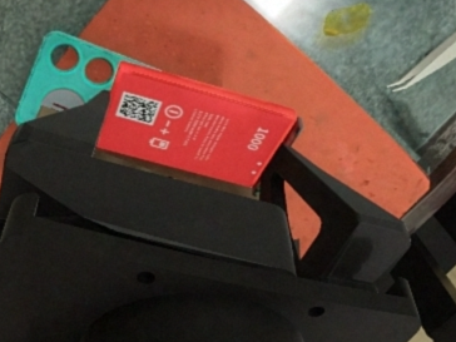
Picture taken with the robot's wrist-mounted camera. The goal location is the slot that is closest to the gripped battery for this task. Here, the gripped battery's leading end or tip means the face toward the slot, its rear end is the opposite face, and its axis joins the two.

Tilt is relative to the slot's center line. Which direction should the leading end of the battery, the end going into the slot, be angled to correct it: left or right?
left

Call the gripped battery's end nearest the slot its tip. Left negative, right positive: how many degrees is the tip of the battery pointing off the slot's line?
4°

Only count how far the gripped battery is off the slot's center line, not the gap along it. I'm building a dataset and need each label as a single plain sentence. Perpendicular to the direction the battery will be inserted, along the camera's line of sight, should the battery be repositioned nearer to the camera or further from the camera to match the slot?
It should be repositioned nearer to the camera.

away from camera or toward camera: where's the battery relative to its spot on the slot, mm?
away from camera, 8 mm

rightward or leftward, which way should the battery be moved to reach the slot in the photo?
leftward

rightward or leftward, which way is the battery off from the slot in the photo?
rightward

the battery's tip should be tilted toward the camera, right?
yes

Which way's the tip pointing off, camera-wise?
Away from the camera.
